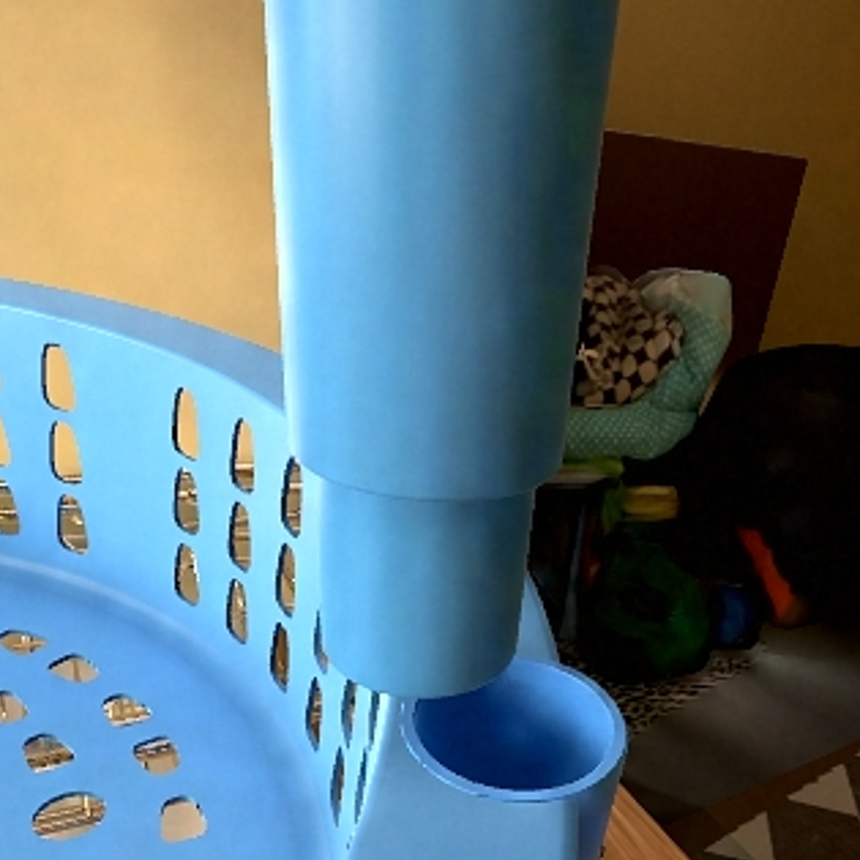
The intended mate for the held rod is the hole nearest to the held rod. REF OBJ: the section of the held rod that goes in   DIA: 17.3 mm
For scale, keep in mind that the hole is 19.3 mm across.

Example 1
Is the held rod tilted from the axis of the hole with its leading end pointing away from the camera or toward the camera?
Toward
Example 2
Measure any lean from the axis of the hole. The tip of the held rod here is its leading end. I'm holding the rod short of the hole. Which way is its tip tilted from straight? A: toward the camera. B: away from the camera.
A
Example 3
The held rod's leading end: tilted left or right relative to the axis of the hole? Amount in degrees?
Right, 1.0°
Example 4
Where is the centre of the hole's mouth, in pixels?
(515, 718)
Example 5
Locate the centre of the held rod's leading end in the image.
(420, 644)
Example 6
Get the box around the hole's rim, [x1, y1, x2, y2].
[415, 660, 611, 789]
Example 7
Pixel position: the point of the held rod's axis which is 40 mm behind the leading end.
(440, 130)
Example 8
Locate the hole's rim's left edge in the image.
(416, 710)
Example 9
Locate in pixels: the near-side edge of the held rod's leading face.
(409, 700)
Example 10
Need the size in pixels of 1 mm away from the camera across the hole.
6.5
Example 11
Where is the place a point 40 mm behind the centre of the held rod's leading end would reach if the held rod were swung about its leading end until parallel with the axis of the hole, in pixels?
(448, 133)
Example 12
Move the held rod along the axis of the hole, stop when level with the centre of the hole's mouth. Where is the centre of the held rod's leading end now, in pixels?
(416, 724)
